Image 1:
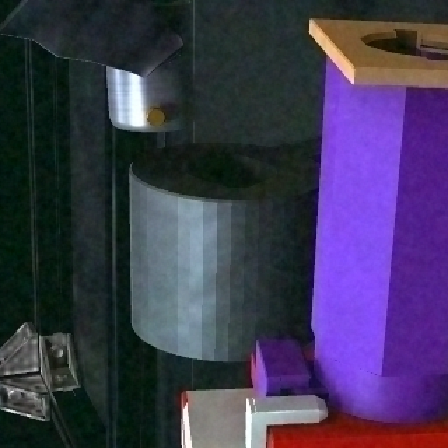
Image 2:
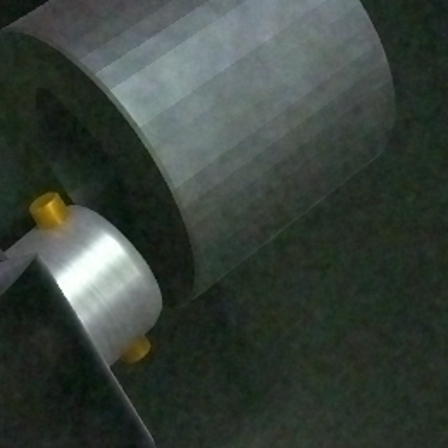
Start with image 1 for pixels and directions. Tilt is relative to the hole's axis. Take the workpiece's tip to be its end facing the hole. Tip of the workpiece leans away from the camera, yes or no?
No
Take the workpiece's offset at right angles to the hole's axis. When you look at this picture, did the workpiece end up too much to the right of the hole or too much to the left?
left
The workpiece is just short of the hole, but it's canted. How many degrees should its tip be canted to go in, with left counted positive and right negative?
+2.6°
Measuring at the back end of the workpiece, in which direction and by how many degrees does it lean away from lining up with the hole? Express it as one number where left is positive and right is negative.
+2.6°
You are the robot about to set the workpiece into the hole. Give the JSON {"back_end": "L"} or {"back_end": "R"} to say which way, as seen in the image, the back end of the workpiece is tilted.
{"back_end": "L"}
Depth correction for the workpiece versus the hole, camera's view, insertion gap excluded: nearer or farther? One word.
nearer
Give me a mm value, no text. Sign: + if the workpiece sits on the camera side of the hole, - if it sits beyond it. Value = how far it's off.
-3.5
